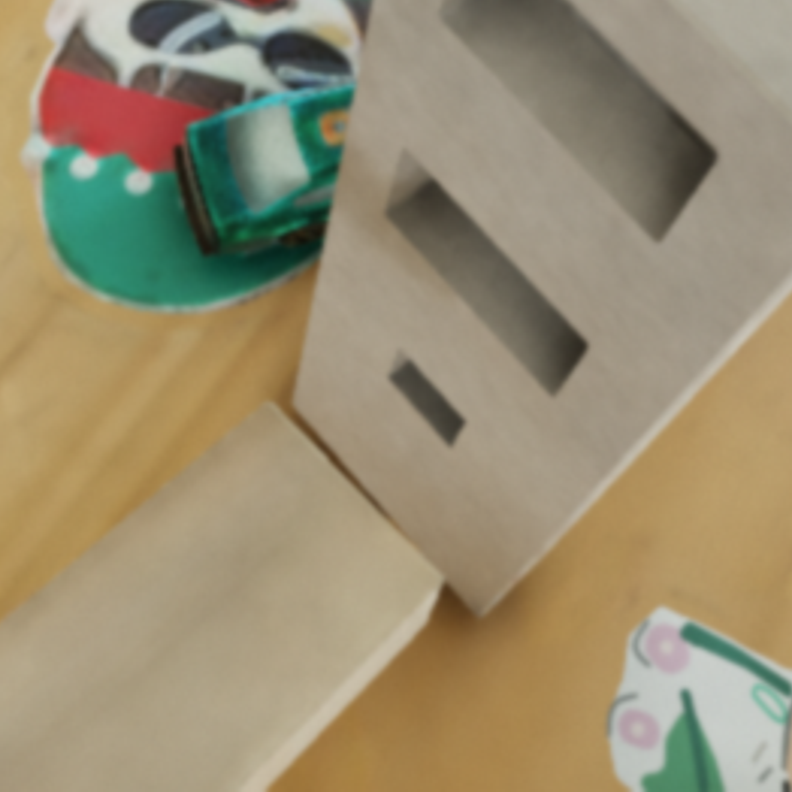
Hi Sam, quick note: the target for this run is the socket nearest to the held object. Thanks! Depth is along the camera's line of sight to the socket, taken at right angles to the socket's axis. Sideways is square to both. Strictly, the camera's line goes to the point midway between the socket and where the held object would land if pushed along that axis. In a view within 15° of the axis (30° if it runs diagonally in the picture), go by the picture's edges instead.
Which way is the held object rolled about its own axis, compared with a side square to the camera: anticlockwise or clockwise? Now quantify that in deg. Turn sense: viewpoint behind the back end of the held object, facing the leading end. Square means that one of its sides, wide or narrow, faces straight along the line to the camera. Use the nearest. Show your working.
Across its leading end, its midline runs from [265, 425] to [437, 601]
Square to the camera, that would run from [268, 417] to [432, 607]
So it's rolled about 11° anticlockwise
Answer: anticlockwise, 11°

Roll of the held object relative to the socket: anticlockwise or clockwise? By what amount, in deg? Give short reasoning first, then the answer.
Across its leading end, its midline runs from [265, 425] to [437, 601]
Matched to the socket, that would run from [266, 421] to [435, 604]
So it's rolled about 5° anticlockwise
Answer: anticlockwise, 5°

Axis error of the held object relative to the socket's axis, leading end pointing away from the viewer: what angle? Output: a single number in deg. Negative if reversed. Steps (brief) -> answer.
If it were straight, the held object would be seen about 78° from end-on
It's seen about 74° from end-on
Its back end leans 78 - 74 = 4° toward the viewer, so its leading end points away from the viewer
Answer: 4
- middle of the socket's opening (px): [480, 275]
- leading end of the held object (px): [349, 511]
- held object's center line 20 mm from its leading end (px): [187, 661]
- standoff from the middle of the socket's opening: 27.5 mm
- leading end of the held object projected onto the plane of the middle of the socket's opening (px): [544, 338]
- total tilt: 5°
